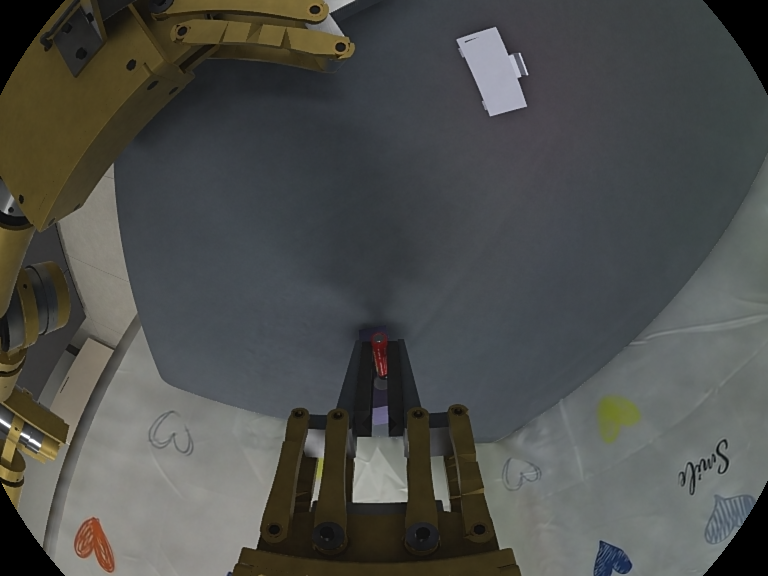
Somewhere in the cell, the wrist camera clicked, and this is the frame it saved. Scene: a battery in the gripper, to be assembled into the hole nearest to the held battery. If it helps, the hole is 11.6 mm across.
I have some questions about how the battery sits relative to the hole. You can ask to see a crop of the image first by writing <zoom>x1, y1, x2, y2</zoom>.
<zoom>340, 300, 440, 400</zoom>
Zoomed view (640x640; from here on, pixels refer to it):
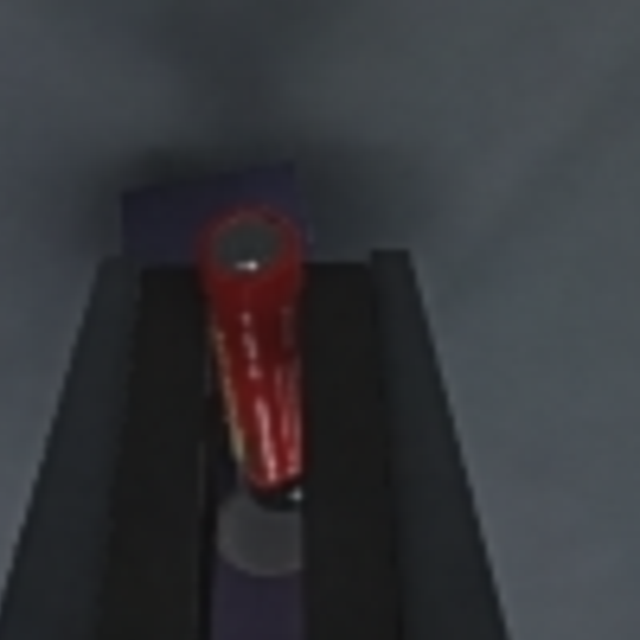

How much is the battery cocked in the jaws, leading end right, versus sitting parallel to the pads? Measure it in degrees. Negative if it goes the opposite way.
3.2

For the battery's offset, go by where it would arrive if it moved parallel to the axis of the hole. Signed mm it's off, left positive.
-2.4 mm

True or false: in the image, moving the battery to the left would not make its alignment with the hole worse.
True

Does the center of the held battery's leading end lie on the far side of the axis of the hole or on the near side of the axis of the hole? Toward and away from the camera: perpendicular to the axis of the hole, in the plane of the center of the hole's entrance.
far side

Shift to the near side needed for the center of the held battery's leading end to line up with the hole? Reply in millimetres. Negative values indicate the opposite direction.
5.0

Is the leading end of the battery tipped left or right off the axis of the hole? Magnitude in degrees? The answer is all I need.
0.2° right

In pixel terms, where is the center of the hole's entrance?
(271, 525)

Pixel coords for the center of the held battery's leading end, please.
(284, 482)

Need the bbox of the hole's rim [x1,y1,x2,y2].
[222, 484, 320, 567]

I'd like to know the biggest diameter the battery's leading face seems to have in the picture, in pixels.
86

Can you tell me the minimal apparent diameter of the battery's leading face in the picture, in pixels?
71

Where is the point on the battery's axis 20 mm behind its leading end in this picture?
(269, 384)

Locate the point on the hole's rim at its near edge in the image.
(277, 567)

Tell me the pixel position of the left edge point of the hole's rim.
(222, 533)

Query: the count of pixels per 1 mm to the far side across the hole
7.2

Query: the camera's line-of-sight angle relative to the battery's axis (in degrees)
33.6

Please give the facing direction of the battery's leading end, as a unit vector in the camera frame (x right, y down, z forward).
[0.09, 0.76, 0.64]

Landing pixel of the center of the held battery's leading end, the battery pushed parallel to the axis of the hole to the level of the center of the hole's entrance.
(285, 487)
